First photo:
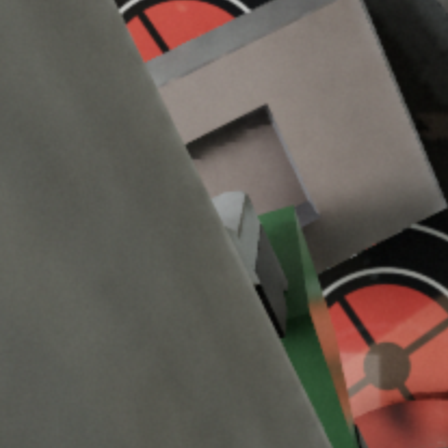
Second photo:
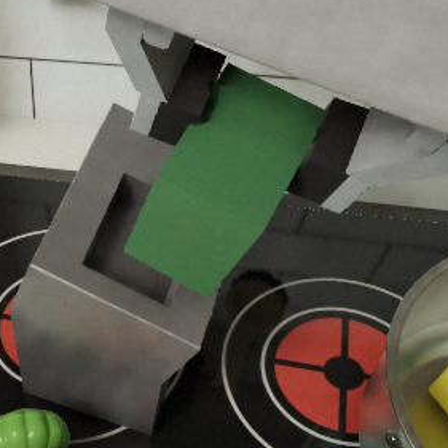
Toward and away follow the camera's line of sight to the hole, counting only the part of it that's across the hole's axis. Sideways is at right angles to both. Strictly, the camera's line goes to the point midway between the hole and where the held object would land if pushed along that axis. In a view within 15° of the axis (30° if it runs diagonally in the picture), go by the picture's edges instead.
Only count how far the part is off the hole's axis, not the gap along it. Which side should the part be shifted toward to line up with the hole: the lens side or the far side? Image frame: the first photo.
the lens side
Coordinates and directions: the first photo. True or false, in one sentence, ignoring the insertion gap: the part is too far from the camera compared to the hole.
True, it is too far from the camera.
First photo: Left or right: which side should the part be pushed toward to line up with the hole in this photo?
right
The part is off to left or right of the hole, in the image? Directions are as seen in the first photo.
Left
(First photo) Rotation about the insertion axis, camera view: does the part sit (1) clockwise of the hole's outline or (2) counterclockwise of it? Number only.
1
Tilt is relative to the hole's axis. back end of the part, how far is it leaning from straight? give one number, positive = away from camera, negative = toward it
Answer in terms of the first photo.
-5°
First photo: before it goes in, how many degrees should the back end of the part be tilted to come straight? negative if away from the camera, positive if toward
-5°
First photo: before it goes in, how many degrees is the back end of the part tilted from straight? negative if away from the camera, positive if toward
+5°
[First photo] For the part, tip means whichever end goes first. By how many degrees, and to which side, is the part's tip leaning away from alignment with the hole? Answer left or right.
11 degrees, right
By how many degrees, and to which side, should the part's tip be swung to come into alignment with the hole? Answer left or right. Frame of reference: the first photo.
11 degrees, left
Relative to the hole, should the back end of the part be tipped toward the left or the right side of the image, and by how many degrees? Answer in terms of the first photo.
Toward the right side, 11 degrees
